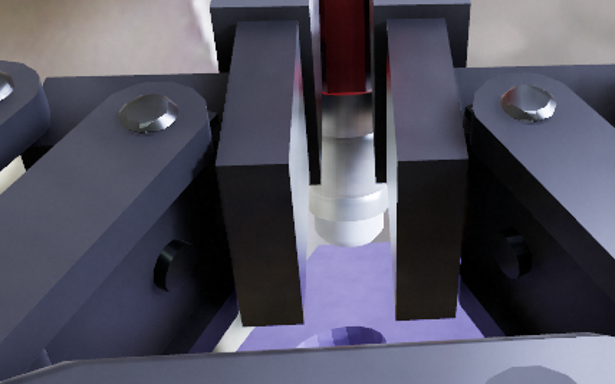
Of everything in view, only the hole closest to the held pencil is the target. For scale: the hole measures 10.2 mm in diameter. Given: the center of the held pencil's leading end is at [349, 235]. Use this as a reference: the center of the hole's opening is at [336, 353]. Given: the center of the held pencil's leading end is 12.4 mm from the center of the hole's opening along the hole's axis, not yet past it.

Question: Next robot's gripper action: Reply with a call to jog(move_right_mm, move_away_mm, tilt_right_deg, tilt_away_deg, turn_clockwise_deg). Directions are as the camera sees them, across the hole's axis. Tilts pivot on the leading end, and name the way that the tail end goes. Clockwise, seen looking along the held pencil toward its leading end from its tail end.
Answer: jog(-3.6, 0.2, -9, 2, 0)
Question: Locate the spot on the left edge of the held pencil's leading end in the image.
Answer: [314, 238]
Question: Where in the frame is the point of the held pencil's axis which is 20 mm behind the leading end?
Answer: [343, 36]
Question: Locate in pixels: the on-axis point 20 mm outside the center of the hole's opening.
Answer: [297, 171]
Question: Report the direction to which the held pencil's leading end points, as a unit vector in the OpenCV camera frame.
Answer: [0.00, 0.96, 0.28]
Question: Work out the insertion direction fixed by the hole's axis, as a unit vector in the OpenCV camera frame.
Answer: [0.16, 0.95, 0.27]
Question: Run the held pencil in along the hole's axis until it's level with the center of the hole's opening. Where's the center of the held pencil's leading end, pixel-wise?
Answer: [372, 345]
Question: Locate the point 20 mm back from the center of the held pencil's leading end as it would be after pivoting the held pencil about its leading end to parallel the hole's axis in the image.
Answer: [309, 39]
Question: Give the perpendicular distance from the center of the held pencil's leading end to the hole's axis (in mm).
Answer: 3.6 mm
